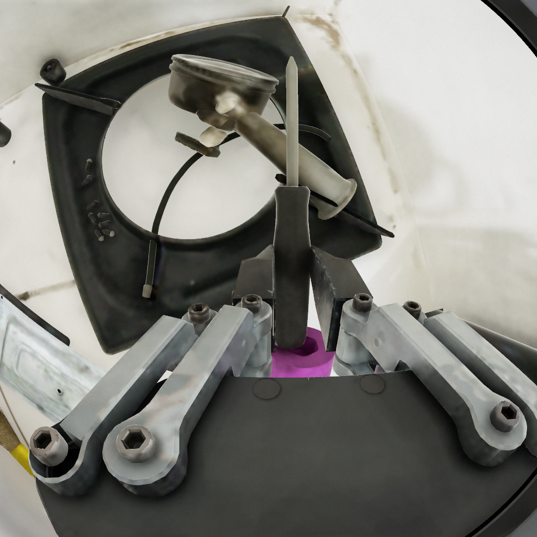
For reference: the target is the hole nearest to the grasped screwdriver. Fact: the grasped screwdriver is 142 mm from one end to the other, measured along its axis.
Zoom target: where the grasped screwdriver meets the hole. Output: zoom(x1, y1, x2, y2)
zoom(200, 220, 360, 380)
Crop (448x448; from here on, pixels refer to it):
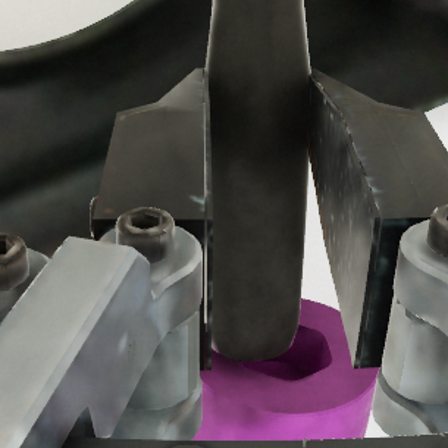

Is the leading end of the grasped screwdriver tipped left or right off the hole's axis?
Right

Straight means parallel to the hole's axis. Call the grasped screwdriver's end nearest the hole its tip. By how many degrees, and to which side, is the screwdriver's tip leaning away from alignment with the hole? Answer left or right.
3 degrees, right

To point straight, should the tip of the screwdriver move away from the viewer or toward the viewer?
away

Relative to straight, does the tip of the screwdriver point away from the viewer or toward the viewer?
toward

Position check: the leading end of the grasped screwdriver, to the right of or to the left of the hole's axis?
Left

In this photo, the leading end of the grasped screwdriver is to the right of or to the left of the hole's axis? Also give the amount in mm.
6.6 mm left

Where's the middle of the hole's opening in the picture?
[283, 348]

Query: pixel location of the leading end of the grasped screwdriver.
[249, 343]

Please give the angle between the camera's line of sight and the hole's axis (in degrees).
53

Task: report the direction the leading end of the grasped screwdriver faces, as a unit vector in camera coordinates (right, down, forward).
[0.00, 0.95, 0.31]

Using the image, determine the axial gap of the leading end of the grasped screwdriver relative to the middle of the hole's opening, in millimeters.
1.2

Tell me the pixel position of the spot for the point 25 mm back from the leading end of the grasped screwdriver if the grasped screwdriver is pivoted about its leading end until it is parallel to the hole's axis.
[261, 229]

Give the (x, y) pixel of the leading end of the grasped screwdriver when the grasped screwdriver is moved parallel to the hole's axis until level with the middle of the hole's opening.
[249, 348]
